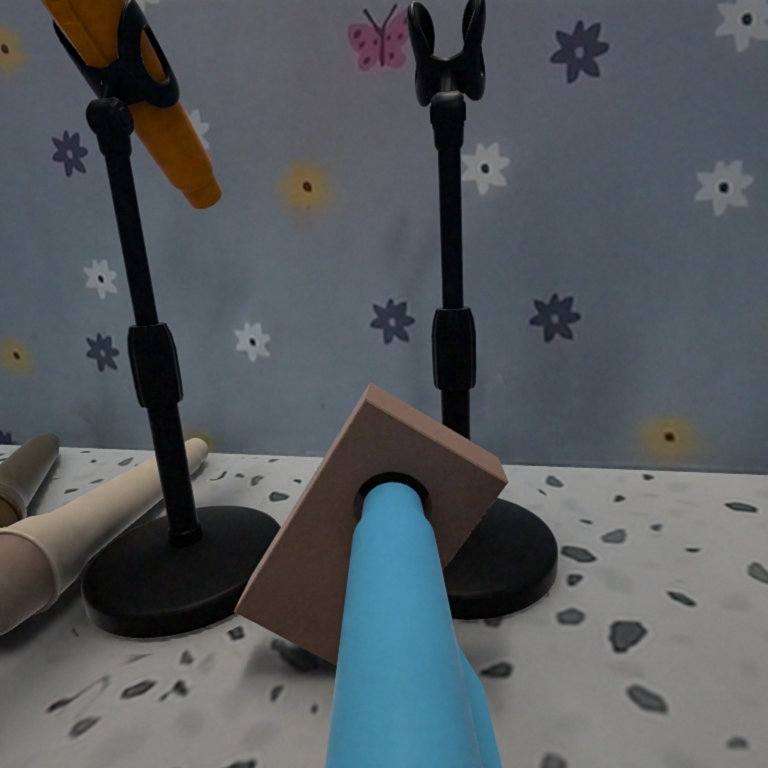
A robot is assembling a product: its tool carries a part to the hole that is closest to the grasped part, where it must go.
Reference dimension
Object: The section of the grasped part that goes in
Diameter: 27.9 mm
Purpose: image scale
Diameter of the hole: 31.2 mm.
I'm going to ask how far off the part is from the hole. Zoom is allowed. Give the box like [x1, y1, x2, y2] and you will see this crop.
[140, 320, 510, 690]
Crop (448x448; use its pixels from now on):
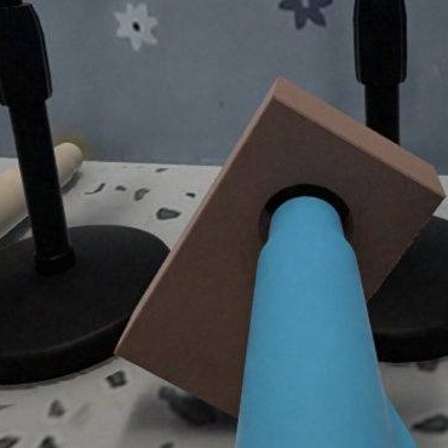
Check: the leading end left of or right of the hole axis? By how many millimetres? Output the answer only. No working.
left, 0.2 mm
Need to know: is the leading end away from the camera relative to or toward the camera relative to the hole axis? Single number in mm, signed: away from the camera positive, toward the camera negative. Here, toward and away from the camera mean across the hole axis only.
-1.7
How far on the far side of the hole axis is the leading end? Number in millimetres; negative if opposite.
-1.7
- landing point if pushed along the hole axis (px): [305, 223]
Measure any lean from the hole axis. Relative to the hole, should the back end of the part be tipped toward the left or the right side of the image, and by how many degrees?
Toward the left side, 4 degrees
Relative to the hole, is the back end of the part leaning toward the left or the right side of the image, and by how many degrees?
Toward the right side, 4 degrees
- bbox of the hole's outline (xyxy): [258, 183, 353, 270]
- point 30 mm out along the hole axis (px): [302, 281]
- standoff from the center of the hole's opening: 1.2 mm
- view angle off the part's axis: 34°
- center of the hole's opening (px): [306, 227]
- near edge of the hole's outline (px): [308, 183]
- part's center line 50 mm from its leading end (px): [310, 340]
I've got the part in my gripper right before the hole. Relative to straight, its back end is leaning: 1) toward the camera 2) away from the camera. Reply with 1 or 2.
2
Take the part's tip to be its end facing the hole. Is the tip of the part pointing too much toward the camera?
Yes
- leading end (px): [305, 224]
